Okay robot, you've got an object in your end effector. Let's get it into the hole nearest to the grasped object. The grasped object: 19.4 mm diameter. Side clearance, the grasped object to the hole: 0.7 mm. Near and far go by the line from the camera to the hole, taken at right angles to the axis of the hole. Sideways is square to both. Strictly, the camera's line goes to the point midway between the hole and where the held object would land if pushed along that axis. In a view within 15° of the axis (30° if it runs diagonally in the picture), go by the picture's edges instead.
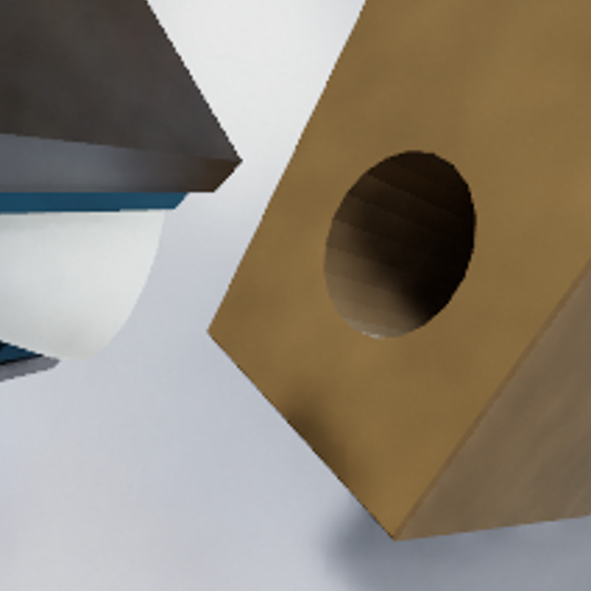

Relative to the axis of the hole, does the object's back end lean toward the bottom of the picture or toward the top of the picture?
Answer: Up

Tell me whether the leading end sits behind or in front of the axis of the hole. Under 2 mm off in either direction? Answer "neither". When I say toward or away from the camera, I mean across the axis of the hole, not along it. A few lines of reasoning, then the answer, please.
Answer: Leading end at (105, 255), hole at (393, 245)
Gap along the axis ≈ 33.1 mm
Pushed straight in, it lands at (349, 312)
Its miss has a component of 21.3 px away from the viewer
Scale that way ≈ 6.56 px/mm
Offset = 21.3 / 6.56 = 3.2 mm
Final answer: Behind

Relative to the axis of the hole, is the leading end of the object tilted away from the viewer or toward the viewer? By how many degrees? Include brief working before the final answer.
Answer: If it were straight, the object would be seen about 61° from end-on
It's seen about 68° from end-on
Its back end leans 68 - 61 = 7° away from the viewer, so its leading end points toward the viewer
Final answer: Toward, 7°
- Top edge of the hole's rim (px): (423, 150)
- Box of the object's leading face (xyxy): [54, 147, 167, 362]
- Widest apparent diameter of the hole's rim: 194 px
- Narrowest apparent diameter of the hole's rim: 144 px
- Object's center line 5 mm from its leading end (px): (50, 232)
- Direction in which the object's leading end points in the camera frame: [0.74, 0.22, 0.63]
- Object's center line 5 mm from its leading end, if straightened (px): (50, 242)
